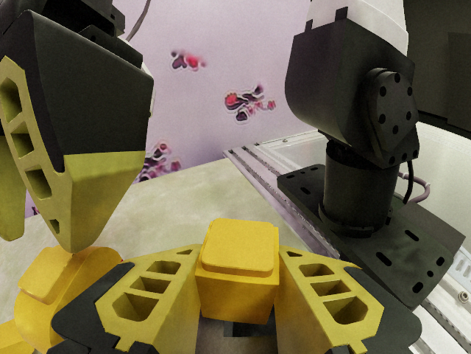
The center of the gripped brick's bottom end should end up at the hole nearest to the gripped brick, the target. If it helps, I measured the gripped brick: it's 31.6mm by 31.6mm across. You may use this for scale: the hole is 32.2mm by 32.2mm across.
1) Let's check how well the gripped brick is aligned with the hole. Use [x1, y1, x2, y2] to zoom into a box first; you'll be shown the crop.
[140, 184, 310, 354]
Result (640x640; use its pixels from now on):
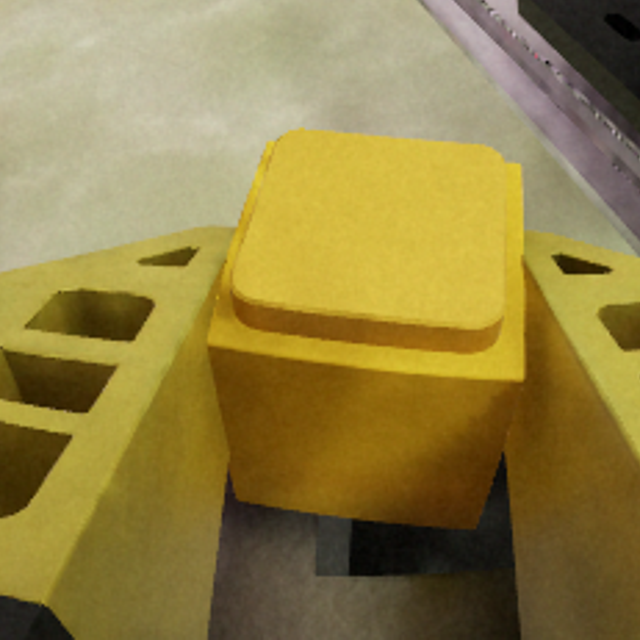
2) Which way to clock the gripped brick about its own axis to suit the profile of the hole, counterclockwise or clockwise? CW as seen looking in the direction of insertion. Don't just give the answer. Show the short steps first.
Across its lower end, its midline runs from (260, 406) to (482, 431)
Matched to the hole, that would run from (258, 415) to (482, 422)
So it's rolled about 6° clockwise
=> counterclockwise
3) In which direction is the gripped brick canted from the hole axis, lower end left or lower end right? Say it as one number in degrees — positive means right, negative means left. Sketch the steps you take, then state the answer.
Lower end at (370, 421)
30 mm back along its center line: (375, 294)
If it were straight, that would be at (332, 291)
The difference has a component of 41.2 px right
At about 8.72 px/mm, that's 41.2 / 8.72 = 4.7 mm
Its top leans asin(4.7 / 30) = 9° that way, so its lower end points left
=> -9
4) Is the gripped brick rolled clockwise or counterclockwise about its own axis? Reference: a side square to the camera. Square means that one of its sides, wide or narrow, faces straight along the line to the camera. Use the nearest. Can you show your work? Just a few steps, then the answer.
Across its lower end, its midline runs from (260, 406) to (482, 431)
Square to the camera, that would run from (259, 414) to (482, 423)
So it's rolled about 5° clockwise
=> clockwise
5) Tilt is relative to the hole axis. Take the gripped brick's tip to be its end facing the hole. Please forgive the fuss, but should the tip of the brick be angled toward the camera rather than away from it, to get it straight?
Yes
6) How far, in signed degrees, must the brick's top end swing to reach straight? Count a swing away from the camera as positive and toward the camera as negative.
+3°
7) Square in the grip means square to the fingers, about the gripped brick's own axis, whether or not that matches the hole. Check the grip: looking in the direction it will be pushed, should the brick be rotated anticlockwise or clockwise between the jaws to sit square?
It should be rotated anticlockwise between the jaws.
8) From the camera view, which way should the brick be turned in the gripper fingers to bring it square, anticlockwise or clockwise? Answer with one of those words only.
anticlockwise
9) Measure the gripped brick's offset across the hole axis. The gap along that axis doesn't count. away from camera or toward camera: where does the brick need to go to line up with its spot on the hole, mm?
toward camera, 8.7 mm
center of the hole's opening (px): (437, 469)
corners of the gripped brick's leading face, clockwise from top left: (282, 323), (485, 344), (476, 530), (235, 500)
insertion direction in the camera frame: [0.15, 0.88, 0.45]
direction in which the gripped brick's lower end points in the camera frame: [-0.01, 0.88, 0.48]
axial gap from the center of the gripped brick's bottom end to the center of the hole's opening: 3.1 mm
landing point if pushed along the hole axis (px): (373, 432)
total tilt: 10°
